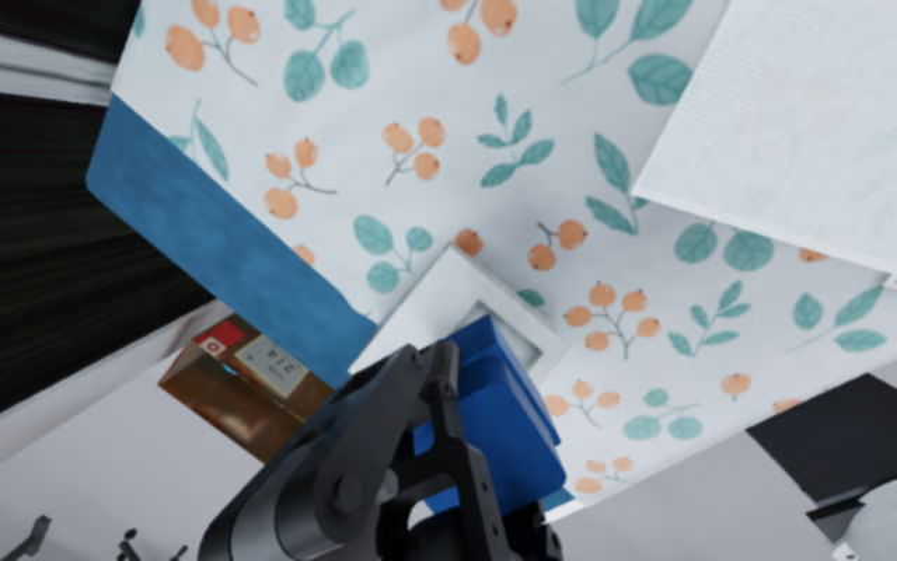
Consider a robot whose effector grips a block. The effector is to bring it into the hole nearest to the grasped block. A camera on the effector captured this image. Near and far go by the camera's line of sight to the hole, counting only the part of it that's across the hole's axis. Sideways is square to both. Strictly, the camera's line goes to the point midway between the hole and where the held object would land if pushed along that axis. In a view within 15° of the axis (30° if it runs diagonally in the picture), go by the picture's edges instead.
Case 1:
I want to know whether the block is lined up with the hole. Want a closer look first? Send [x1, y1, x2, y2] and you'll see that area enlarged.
[300, 230, 600, 530]
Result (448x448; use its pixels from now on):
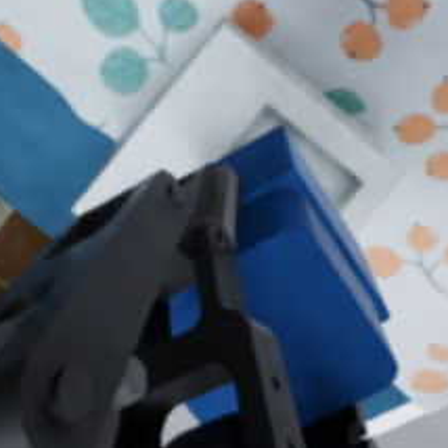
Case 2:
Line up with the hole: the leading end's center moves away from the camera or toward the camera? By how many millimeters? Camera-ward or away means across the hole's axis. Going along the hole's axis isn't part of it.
7 mm away
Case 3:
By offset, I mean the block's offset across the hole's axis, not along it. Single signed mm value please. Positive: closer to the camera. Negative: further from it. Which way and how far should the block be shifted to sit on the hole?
-7
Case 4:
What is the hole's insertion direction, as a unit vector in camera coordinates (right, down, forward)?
[-0.07, -0.07, 1.00]
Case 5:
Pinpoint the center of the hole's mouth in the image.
(274, 193)
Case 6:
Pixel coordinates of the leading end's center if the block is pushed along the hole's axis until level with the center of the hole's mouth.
(242, 192)
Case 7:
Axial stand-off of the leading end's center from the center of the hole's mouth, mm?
Can't tell exactly at this size: probably 31 to 55 mm. A closer look would help.
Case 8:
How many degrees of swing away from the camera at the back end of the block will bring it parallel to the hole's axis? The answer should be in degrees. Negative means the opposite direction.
-8
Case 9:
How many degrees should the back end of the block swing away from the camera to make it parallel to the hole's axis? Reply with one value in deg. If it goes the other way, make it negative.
-8
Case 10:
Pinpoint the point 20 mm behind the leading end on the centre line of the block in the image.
(255, 257)
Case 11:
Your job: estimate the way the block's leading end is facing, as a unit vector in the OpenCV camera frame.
[0.03, -0.26, 0.97]
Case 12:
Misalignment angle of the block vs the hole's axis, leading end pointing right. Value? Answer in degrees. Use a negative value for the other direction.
9
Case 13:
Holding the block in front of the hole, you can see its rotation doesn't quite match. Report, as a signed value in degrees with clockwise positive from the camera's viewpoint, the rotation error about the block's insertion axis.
+18 degrees
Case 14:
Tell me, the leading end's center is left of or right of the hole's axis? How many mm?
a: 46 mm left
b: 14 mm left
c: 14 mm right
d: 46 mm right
b
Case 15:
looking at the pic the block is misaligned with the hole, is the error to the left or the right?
to the left
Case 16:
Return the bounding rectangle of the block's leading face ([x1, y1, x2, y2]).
[144, 122, 361, 314]
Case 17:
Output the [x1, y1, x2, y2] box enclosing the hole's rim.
[182, 102, 365, 282]
